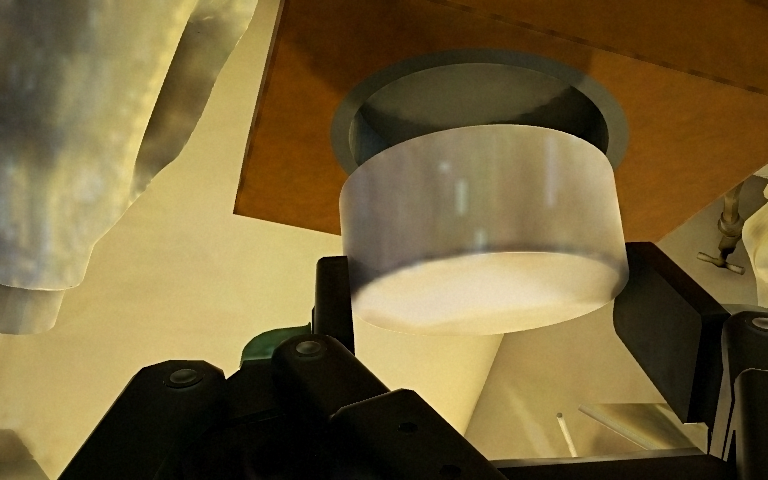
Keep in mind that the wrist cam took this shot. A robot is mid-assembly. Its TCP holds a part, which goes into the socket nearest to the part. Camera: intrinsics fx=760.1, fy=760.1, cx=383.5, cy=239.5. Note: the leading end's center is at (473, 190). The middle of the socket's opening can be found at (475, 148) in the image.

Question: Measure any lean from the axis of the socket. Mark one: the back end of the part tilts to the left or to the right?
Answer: right
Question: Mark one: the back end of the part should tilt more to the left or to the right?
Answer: left
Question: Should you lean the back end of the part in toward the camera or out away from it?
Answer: toward
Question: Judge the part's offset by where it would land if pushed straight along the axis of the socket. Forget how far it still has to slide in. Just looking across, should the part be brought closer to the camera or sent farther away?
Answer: farther away
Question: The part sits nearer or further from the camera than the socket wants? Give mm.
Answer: Nearer, 12 mm.
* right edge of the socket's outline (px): (607, 150)
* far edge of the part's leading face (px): (470, 240)
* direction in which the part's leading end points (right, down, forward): [-0.06, -0.92, 0.38]
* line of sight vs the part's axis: 65 degrees
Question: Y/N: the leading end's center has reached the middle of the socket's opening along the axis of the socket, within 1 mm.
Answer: no
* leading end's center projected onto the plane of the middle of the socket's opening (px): (475, 120)
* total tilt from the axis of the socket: 9 degrees
